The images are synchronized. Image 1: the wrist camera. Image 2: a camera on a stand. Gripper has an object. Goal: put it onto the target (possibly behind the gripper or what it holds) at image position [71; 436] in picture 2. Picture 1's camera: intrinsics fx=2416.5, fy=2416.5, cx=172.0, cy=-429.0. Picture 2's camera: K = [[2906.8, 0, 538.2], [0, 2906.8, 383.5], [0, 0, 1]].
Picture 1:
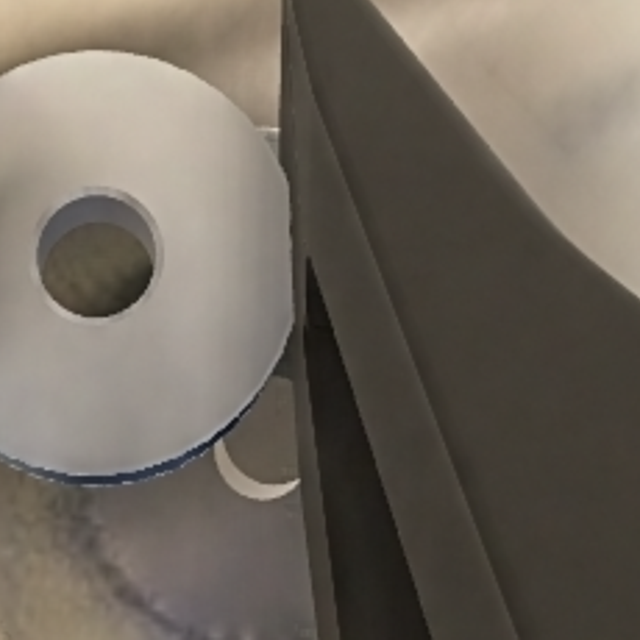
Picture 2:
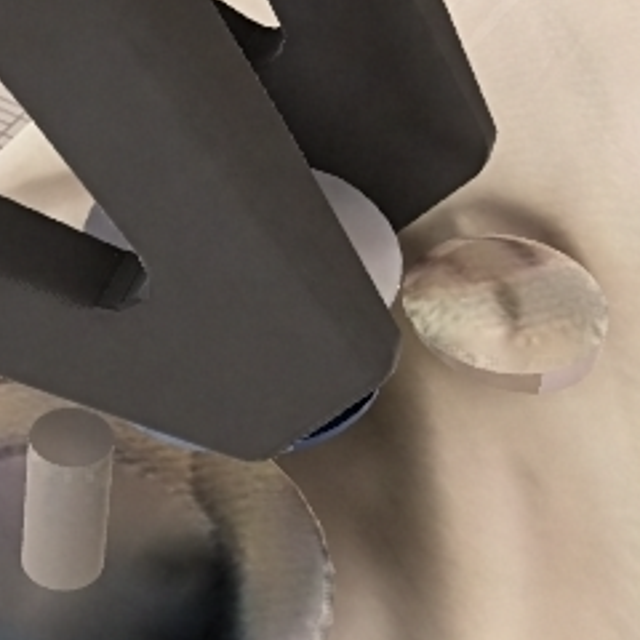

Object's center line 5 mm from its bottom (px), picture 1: (97, 265)
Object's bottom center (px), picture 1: (98, 279)
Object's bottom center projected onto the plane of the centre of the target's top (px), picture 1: (99, 288)
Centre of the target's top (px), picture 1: (272, 430)
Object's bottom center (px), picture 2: (232, 345)
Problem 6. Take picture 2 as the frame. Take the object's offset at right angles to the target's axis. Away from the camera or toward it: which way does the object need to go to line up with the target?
toward
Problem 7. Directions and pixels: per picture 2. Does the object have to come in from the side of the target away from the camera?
Yes
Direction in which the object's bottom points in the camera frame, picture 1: [-0.02, 0.41, 0.91]
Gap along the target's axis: 3.4 mm
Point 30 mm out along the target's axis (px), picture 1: (311, 367)
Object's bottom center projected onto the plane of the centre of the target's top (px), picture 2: (227, 381)
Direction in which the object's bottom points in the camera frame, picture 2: [-0.16, 0.72, 0.67]
